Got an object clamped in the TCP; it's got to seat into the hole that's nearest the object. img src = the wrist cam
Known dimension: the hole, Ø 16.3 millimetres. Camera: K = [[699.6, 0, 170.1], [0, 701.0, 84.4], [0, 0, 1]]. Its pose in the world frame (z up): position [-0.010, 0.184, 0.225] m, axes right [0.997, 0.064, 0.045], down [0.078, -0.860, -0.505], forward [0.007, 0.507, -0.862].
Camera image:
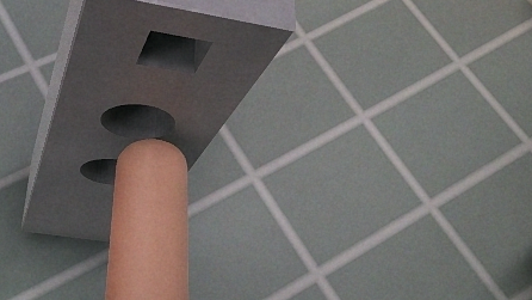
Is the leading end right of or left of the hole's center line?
right

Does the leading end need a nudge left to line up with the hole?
yes

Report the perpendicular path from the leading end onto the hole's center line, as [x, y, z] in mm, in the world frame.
[-3.5, -0.1, 7.9]

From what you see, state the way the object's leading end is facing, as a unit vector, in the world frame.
[-0.04, 0.95, -0.30]

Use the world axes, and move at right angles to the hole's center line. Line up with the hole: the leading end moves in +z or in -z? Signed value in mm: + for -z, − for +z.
-8

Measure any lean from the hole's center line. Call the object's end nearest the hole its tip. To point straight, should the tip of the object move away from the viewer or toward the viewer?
toward

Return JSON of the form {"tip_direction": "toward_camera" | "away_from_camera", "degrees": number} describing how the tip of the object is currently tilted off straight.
{"tip_direction": "away_from_camera", "degrees": 17}

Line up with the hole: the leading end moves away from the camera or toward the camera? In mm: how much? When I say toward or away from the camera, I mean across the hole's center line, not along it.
8 mm toward

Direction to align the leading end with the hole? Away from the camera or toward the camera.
toward

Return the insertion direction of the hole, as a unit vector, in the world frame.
[-0.02, 1.00, 0.00]

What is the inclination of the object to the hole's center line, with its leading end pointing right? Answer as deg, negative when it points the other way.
-1
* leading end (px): (152, 155)
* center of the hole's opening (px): (137, 122)
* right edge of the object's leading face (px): (183, 157)
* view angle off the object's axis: 48°
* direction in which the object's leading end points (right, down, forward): [0.01, -0.67, 0.74]
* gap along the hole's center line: 4 mm
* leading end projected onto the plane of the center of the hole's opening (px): (153, 139)
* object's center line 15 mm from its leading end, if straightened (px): (148, 219)
